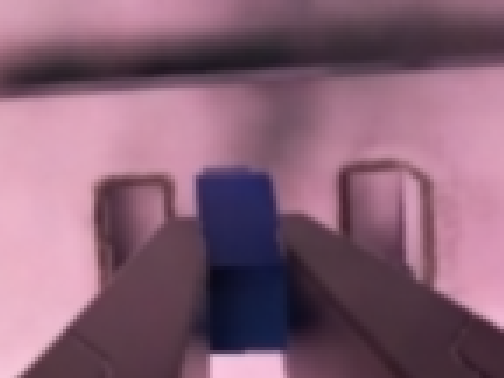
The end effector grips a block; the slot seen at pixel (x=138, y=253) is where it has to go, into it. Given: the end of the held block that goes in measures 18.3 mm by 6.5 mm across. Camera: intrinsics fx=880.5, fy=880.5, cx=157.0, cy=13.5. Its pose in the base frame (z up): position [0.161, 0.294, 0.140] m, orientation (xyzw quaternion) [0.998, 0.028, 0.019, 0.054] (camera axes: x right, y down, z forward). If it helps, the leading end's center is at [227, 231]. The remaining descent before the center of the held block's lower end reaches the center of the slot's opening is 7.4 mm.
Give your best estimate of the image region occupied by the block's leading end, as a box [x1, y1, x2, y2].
[202, 165, 252, 297]

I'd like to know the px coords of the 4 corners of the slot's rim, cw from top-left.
[103, 186], [164, 182], [172, 319], [112, 323]

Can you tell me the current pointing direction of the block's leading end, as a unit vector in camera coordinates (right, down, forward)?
[0.00, -0.07, 1.00]

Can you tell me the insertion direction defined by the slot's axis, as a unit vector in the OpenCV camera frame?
[-0.04, -0.11, 0.99]

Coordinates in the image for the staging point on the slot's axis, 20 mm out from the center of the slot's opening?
[140, 314]

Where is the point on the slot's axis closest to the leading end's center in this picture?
[138, 273]

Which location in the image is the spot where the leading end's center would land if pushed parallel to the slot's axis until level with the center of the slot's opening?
[221, 213]

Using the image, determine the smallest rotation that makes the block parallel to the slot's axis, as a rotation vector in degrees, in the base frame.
[2, 2, 0]

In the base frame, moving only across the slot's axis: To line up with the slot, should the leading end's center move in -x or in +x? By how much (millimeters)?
-x, 12 mm

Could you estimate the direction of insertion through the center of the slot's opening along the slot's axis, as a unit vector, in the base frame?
[0.00, 0.00, -1.00]

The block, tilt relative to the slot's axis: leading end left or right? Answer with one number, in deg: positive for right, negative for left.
+1

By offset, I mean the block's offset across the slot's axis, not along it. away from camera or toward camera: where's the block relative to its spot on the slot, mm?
toward camera, 4 mm

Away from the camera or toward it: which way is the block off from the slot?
toward

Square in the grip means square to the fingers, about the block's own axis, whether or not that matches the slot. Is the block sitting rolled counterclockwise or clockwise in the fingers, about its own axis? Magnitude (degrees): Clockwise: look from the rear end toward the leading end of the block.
clockwise, 1 degree

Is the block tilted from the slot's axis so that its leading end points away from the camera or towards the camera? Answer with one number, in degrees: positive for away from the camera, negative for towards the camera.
+3

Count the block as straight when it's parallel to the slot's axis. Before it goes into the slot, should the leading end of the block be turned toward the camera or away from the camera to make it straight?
toward
